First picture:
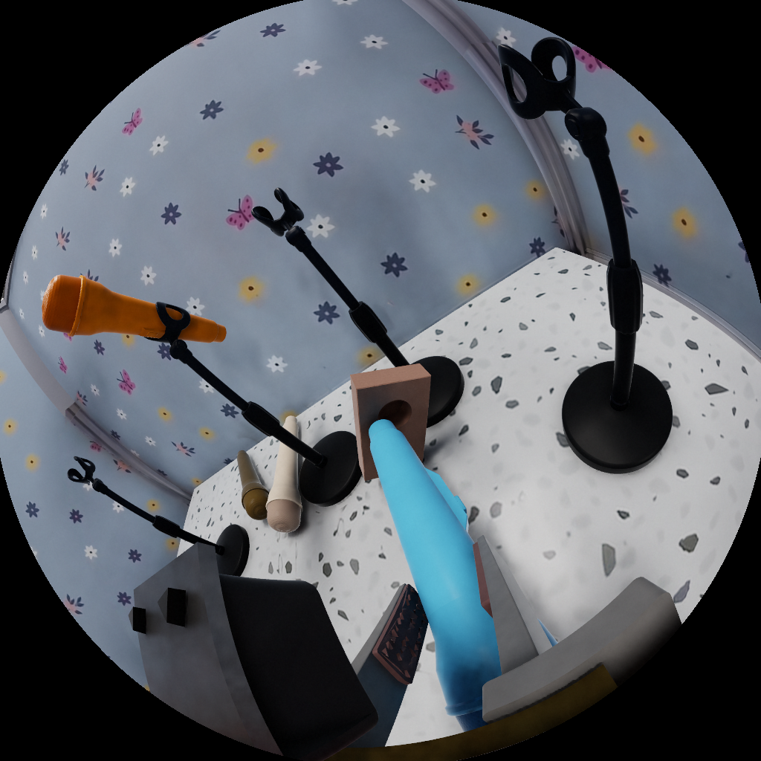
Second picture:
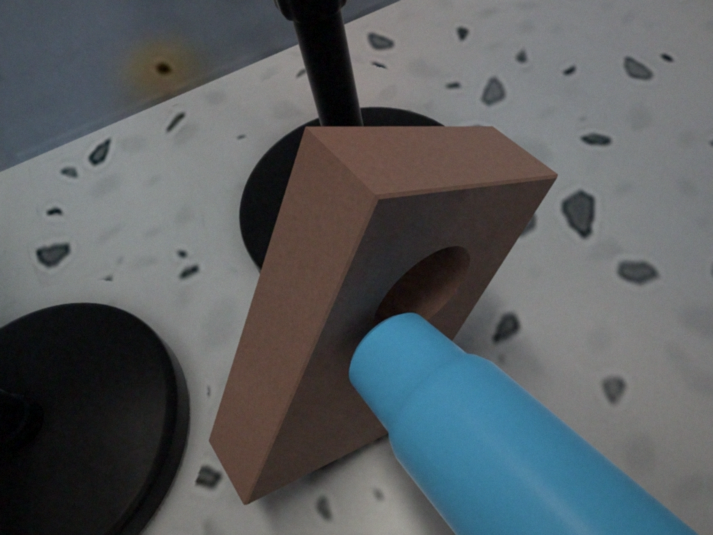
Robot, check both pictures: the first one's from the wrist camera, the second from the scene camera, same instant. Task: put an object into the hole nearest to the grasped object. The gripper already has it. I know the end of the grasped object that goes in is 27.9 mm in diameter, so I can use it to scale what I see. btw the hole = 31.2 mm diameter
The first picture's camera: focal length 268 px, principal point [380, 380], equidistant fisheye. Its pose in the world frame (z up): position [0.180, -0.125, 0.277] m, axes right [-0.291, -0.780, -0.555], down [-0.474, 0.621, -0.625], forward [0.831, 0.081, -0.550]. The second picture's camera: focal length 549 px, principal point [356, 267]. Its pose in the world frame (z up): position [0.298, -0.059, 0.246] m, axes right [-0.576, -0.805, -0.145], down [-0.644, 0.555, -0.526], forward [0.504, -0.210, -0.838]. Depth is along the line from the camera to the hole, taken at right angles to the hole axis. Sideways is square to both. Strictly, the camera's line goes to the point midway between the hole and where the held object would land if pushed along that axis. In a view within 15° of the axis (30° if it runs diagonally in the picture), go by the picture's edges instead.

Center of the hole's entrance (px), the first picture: [395, 415]
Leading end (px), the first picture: [381, 430]
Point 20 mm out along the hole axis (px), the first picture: [403, 429]
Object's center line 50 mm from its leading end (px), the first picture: [398, 466]
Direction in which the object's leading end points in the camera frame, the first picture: [-0.24, -0.35, 0.90]
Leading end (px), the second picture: [384, 347]
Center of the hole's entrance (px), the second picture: [422, 294]
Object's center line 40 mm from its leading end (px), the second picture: [510, 477]
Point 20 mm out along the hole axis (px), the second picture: [477, 351]
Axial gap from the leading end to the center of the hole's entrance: 6.0 mm
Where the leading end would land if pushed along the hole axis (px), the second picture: [369, 330]
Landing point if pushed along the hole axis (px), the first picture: [379, 425]
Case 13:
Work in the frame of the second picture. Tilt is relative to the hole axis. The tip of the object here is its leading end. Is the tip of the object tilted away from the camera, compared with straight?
Yes
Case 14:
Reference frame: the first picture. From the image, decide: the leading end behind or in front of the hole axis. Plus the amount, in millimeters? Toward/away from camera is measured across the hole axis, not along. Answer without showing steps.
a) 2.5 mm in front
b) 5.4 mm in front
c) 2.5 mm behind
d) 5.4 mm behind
c
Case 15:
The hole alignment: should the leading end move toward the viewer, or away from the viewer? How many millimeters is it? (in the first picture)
Toward, 2.5 mm
